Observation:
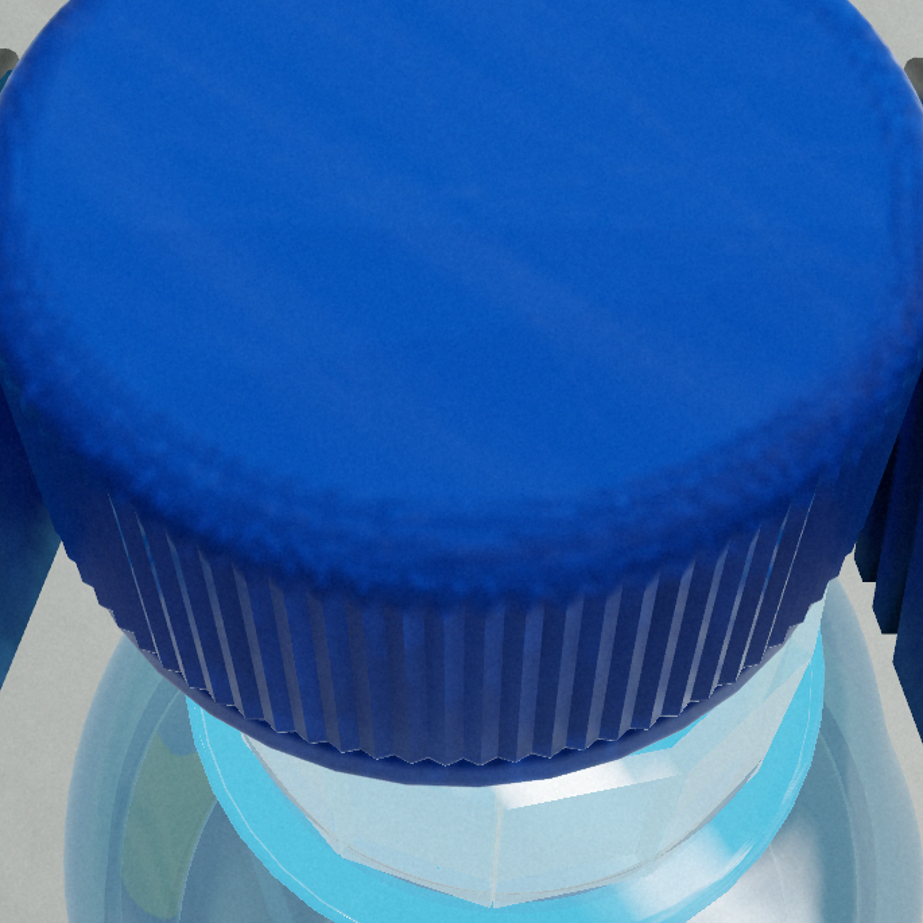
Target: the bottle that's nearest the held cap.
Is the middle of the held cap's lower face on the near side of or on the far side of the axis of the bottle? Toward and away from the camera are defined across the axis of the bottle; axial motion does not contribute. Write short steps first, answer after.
Bottom at [458, 410], bottle at [515, 484]
Gap along the axis ≈ 6.0 mm
Pushed straight on, it lands at [458, 469]
Its miss has a component of 12.3 px to the far side
Scale that way ≈ 15.85 px/mm
Offset = 12.3 / 15.85 = 0.8 mm
=> far side
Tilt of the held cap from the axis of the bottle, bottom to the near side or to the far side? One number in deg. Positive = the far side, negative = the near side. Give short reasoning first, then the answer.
Bottom at [458, 410]
20 mm back along its center line: [459, 143]
If it were straight, that would be at [461, 151]
The difference has a component of 8.1 px to the far side
At about 18.03 px/mm, that's 8.1 / 18.03 = 0.4 mm
Its rear end leans asin(0.4 / 20) = 1° that way, so its bottom points to the near side
=> -1
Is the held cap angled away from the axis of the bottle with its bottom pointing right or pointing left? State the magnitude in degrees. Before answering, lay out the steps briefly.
Bottom at [458, 410]
20 mm back along its center line: [459, 143]
If it were straight, that would be at [461, 151]
The difference has a component of 2.3 px left
At about 24.1 px/mm, that's 2.3 / 24.1 = 0.1 mm
Its rear end leans asin(0.1 / 20) = 0° that way
=> 0°
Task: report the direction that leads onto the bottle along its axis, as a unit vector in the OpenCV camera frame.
[-0.01, 0.58, 0.81]
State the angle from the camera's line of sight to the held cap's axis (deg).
34°
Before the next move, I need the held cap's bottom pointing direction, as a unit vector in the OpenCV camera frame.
[0.00, 0.60, 0.80]
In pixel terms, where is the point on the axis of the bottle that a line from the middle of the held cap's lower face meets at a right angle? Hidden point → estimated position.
[519, 426]
